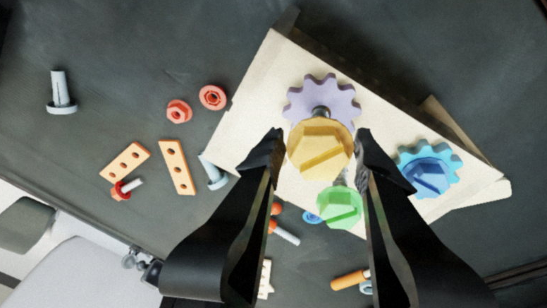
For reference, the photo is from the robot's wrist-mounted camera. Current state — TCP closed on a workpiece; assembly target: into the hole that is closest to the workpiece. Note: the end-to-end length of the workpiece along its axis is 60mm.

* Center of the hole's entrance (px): (321, 113)
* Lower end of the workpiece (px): (320, 115)
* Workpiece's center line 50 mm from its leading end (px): (320, 150)
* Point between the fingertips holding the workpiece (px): (319, 130)
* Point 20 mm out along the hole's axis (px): (321, 130)
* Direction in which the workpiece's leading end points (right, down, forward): [0.14, -0.37, 0.92]
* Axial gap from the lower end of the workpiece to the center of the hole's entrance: 0.002 m
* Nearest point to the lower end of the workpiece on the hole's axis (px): (321, 115)
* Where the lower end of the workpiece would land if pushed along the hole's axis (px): (320, 113)
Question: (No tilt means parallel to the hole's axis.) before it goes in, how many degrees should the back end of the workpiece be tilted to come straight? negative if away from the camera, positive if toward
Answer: -9.8°
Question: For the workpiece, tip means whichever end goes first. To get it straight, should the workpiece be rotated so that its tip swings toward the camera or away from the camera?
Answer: Toward the camera
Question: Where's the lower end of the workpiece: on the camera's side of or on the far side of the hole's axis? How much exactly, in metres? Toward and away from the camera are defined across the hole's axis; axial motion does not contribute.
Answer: 0.000 m
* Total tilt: 9.9 deg
